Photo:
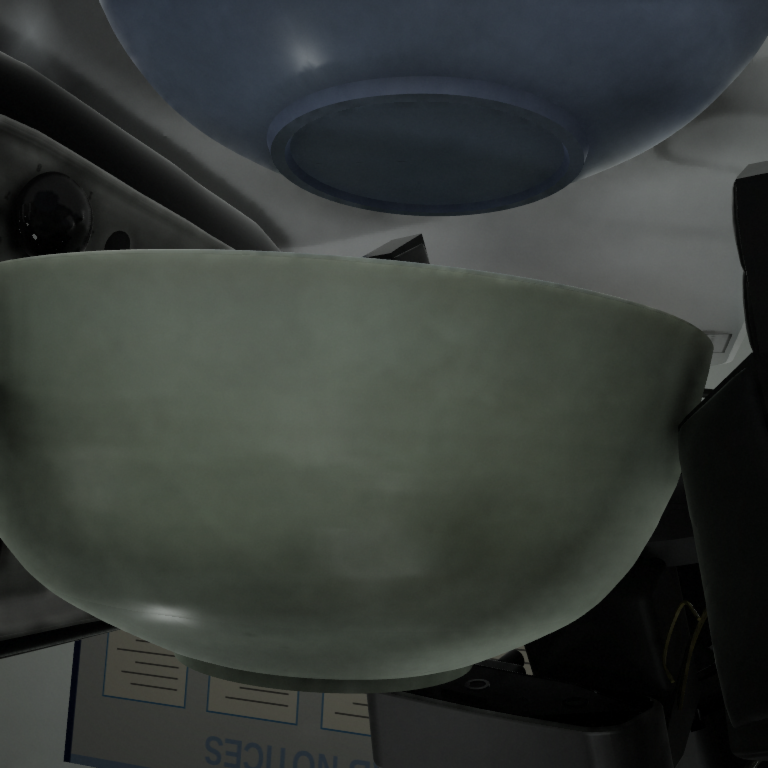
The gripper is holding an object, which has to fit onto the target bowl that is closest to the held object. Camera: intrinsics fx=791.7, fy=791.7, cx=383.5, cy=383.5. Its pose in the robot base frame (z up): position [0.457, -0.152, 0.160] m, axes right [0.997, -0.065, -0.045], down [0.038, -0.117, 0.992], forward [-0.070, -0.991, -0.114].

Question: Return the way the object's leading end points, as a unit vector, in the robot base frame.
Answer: [0.02, 0.02, -1.00]

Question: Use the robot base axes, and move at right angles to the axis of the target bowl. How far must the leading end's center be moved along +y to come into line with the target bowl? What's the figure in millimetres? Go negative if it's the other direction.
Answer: 14.9

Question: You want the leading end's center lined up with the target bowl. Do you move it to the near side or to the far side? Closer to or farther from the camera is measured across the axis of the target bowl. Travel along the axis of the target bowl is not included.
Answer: Near side

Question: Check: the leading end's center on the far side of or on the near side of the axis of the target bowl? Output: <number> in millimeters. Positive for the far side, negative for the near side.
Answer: 16.0

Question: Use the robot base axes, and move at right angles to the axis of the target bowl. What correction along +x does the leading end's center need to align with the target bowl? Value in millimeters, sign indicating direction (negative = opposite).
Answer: 15.0

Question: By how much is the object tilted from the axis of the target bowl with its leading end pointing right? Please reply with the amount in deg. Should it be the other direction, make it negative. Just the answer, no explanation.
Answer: 1

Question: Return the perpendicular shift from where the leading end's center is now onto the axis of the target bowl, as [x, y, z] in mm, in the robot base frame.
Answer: [15.0, 14.9, 0.0]

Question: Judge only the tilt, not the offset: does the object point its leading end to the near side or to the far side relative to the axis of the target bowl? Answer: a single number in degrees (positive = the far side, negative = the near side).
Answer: -1

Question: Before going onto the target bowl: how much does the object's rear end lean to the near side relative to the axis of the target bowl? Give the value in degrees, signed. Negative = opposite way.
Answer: -1

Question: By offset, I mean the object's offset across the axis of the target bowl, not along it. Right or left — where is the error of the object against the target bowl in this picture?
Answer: Left
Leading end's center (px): [341, 339]
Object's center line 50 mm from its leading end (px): [322, 609]
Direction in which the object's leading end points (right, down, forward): [0.06, -0.99, 0.10]

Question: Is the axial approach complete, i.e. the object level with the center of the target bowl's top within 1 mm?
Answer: No
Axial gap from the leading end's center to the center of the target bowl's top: 28.2 mm
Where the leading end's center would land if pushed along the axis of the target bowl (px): [348, 195]
